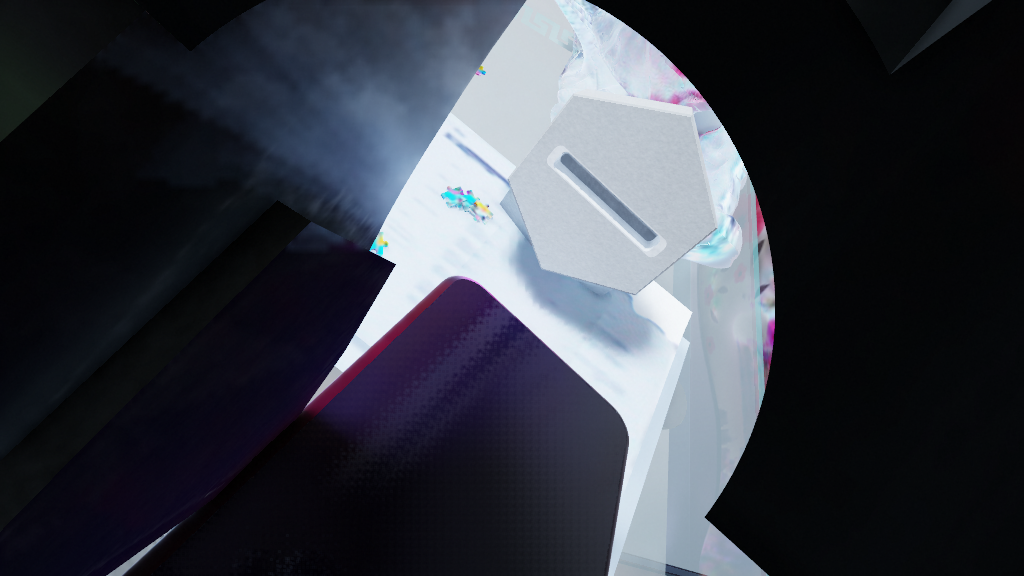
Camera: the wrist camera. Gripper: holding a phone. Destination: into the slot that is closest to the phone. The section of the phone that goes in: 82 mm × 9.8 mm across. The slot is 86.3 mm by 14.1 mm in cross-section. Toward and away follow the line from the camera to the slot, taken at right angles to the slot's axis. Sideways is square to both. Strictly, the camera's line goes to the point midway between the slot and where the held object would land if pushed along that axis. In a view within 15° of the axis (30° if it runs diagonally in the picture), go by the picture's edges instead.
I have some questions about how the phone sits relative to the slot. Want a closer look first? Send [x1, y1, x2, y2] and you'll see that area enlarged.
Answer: [190, 6, 760, 576]
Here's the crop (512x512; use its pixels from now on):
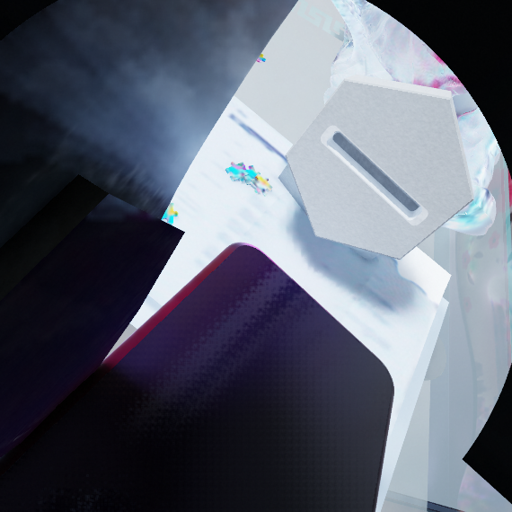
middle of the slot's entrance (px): (374, 176)
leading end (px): (316, 309)
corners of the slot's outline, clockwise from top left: (336, 128), (424, 209), (410, 222), (324, 143)
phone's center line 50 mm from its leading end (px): (266, 408)
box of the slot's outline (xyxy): [324, 128, 424, 222]
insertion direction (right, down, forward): [0.33, -0.44, 0.83]
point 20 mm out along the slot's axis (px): (369, 184)
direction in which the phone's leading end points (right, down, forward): [0.34, -0.44, 0.83]
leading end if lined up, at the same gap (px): (307, 297)
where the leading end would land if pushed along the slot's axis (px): (378, 183)
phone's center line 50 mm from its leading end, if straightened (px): (267, 408)

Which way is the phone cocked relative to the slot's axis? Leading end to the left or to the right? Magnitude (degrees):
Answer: 0 deg

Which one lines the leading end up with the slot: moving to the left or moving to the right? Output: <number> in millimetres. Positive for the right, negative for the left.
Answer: -5.4

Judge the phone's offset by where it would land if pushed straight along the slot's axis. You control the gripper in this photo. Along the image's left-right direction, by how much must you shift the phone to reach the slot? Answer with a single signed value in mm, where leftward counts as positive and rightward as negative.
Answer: +5.4 mm

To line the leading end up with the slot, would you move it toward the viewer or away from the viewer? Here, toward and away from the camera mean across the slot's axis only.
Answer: toward

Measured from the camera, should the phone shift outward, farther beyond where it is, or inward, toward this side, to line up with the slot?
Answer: Inward
